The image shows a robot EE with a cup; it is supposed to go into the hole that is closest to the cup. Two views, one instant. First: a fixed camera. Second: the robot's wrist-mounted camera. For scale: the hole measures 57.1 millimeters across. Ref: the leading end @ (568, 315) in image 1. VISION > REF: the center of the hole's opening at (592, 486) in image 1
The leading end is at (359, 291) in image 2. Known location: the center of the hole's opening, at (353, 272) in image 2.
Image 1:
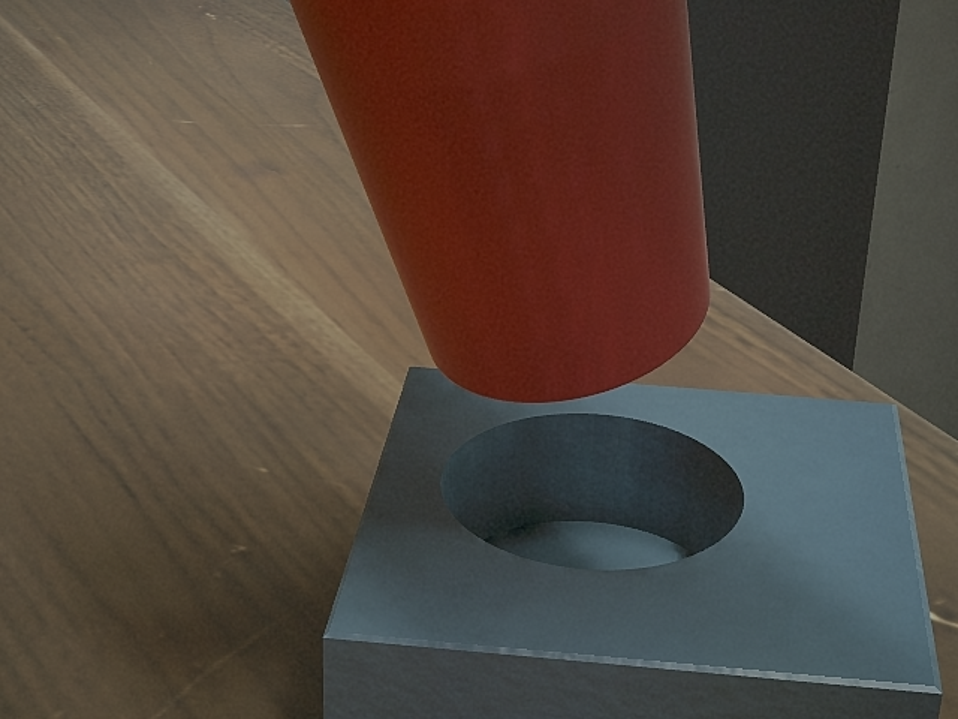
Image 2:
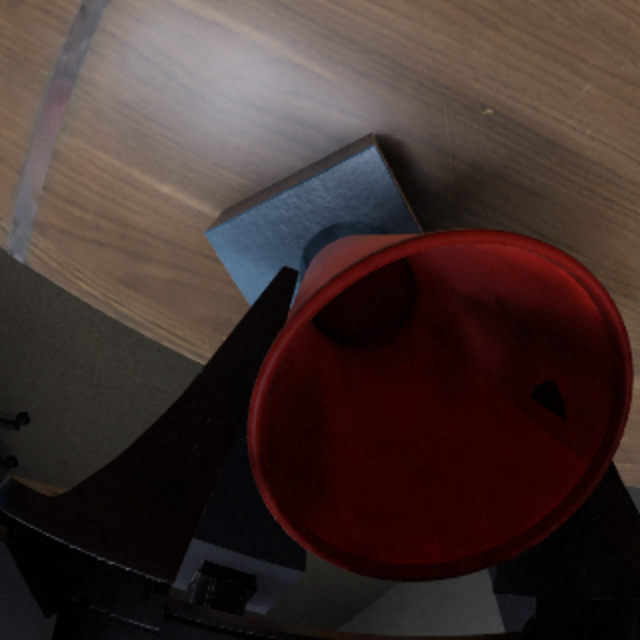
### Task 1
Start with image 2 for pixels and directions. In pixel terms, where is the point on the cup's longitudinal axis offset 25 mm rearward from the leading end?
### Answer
(368, 303)
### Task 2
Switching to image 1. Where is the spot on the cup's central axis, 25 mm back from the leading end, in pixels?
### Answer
(540, 197)
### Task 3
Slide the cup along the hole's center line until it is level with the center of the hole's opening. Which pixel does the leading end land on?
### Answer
(558, 498)
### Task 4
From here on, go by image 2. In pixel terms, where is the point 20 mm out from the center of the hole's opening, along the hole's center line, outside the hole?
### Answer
(353, 288)
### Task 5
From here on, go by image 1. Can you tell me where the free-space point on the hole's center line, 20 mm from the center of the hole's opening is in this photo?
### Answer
(598, 392)
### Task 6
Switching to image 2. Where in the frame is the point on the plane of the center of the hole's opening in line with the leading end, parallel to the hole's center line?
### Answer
(358, 258)
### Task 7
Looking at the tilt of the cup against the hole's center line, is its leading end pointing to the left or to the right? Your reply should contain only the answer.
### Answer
left
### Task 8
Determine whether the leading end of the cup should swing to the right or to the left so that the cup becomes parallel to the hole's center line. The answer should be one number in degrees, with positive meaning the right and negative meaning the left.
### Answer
7
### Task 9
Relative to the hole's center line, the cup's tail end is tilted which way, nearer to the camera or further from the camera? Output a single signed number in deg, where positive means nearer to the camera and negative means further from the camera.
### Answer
15
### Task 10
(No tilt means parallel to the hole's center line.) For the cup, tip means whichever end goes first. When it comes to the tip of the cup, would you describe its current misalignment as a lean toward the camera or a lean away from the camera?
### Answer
Away
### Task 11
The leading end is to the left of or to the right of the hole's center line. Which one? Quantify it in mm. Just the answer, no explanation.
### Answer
2.9 mm right
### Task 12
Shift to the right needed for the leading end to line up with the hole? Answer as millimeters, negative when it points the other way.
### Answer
-2.9
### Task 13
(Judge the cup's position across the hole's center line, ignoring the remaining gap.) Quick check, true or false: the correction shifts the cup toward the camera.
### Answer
False
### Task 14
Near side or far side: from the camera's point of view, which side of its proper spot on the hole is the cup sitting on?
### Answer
Near side
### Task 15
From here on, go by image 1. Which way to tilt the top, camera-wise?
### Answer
Away from the camera.
